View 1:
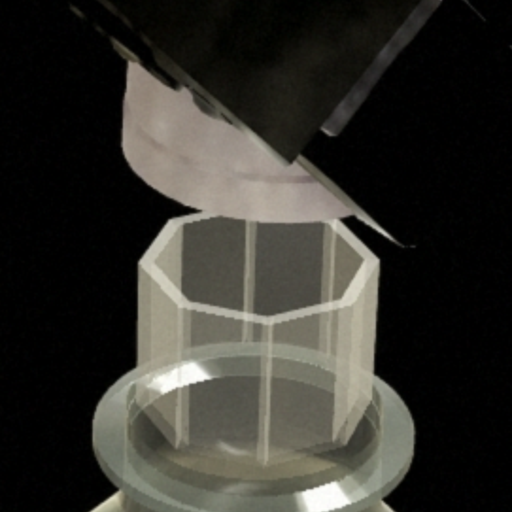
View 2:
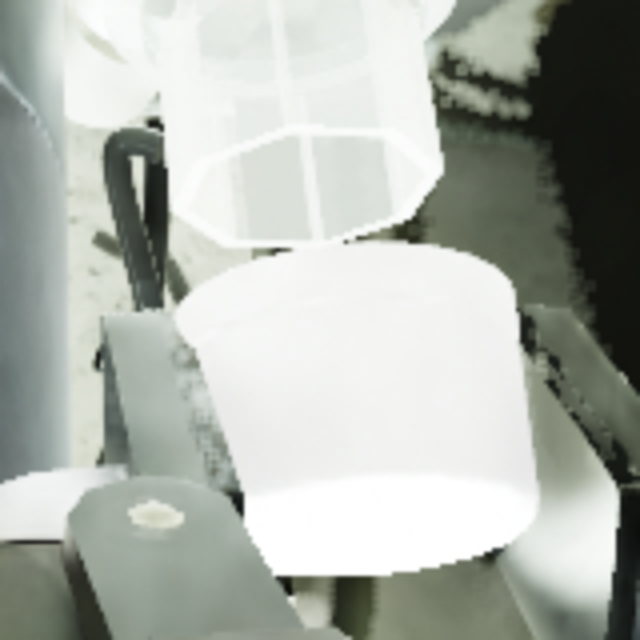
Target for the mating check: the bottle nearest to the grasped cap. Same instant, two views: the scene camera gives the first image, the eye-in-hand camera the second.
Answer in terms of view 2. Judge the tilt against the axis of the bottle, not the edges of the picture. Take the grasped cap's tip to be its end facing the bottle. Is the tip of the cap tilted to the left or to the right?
The tip is tilted to the right.
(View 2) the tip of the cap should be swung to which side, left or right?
left
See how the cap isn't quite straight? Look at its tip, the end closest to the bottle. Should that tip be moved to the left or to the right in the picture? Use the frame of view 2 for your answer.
Left
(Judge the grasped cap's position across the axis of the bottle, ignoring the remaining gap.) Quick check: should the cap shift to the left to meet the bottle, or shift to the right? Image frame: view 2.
It should shift to the left.
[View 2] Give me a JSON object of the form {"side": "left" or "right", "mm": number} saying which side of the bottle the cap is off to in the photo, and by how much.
{"side": "right", "mm": 1.7}
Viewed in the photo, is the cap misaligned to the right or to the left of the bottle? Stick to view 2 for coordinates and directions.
Right
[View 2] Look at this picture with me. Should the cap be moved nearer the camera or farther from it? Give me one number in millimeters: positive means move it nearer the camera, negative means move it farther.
+2.7 mm
